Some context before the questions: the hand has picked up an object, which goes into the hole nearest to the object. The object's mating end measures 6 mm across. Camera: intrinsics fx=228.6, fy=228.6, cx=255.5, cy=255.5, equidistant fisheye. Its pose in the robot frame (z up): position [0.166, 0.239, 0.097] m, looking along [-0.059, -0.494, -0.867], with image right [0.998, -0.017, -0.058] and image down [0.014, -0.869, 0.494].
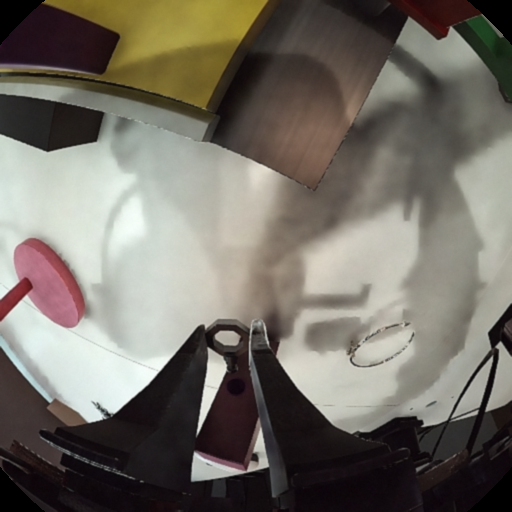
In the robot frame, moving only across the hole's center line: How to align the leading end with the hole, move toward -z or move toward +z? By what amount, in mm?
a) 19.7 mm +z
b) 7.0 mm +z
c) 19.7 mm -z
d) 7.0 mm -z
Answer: b
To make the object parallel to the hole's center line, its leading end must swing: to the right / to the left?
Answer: Right
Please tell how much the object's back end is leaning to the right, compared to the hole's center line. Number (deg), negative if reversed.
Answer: 2
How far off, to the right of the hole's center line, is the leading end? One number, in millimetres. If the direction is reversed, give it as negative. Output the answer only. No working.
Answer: -0.3
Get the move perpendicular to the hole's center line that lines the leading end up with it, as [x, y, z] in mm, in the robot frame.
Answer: [2.3, 0.0, 7.0]
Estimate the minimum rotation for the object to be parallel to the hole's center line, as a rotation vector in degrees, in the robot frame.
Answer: [7, 0, 0]
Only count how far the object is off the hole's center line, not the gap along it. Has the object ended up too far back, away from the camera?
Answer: Yes
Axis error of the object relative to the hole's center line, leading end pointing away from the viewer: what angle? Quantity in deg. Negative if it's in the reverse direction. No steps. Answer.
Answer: -6
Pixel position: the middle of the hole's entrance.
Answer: (235, 386)
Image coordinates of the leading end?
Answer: (232, 371)
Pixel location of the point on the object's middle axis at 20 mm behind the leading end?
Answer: (229, 347)
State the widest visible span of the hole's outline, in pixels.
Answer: 19
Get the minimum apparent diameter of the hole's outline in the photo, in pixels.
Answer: 16
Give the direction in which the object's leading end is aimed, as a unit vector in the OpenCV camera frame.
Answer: [0.01, 0.92, 0.39]
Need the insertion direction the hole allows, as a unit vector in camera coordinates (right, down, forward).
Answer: [0.02, 0.87, 0.49]
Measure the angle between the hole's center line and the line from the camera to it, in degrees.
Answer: 28
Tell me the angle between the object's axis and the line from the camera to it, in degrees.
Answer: 38
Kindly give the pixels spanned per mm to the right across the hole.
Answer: 1.9
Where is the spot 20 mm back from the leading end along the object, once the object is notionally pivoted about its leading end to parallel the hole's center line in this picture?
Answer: (228, 350)
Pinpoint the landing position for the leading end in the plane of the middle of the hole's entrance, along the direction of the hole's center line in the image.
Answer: (233, 375)
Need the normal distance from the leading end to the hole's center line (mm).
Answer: 7.4
